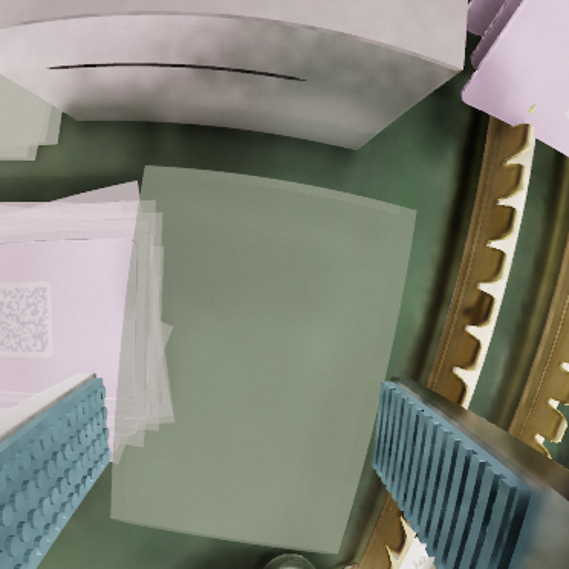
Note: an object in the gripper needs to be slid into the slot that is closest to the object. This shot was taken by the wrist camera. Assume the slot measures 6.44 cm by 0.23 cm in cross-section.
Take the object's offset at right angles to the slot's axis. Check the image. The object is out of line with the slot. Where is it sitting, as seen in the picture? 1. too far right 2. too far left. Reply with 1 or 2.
1
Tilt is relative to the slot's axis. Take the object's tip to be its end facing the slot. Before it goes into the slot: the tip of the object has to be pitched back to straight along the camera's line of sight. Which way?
Toward the lens
